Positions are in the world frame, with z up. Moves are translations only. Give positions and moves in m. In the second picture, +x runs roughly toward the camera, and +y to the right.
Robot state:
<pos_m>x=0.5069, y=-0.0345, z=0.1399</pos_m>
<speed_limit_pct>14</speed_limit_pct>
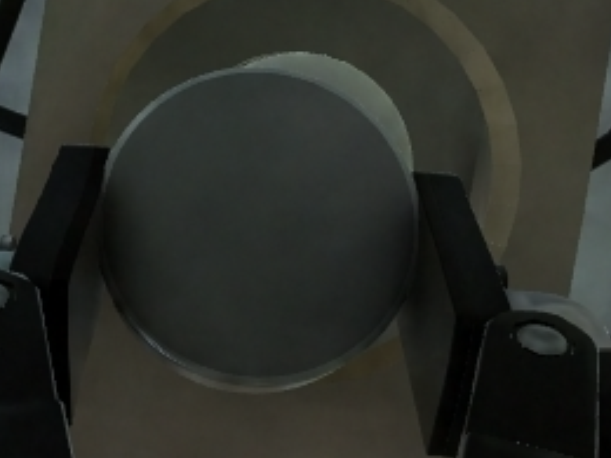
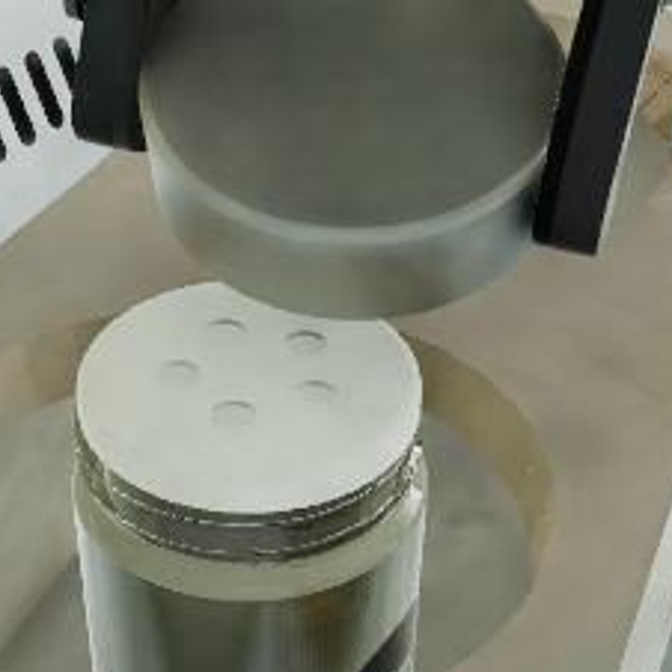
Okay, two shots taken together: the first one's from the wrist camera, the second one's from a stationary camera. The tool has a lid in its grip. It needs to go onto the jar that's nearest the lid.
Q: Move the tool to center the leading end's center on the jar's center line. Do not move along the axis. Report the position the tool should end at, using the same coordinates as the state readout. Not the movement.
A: x=0.5143, y=-0.0469, z=0.1399

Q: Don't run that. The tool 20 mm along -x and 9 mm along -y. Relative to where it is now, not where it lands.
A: x=-0.0200, y=-0.0090, z=0.0000

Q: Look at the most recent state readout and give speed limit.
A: 14%
